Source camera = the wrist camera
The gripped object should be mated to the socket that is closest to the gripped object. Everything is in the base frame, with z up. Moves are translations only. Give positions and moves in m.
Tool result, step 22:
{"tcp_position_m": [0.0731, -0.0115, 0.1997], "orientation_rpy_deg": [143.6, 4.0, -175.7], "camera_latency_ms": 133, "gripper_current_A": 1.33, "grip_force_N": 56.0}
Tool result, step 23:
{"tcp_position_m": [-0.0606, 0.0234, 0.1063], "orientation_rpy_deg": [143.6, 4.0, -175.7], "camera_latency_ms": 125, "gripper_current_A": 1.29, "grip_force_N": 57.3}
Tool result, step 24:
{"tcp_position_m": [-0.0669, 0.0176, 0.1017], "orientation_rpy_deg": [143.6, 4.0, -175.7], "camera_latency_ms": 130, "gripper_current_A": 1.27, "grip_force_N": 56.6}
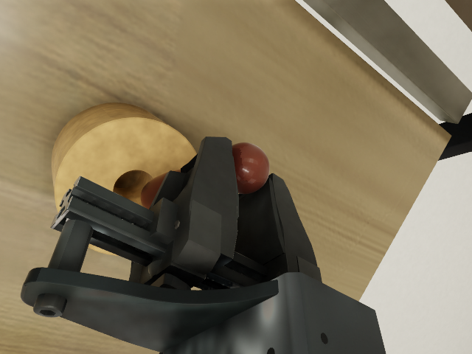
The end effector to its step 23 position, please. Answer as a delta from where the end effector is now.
[0.0063, 0.0058, 0.0046]
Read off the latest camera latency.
130 ms
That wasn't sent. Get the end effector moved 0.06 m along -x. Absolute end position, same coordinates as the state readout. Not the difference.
[-0.1269, 0.0176, 0.1017]
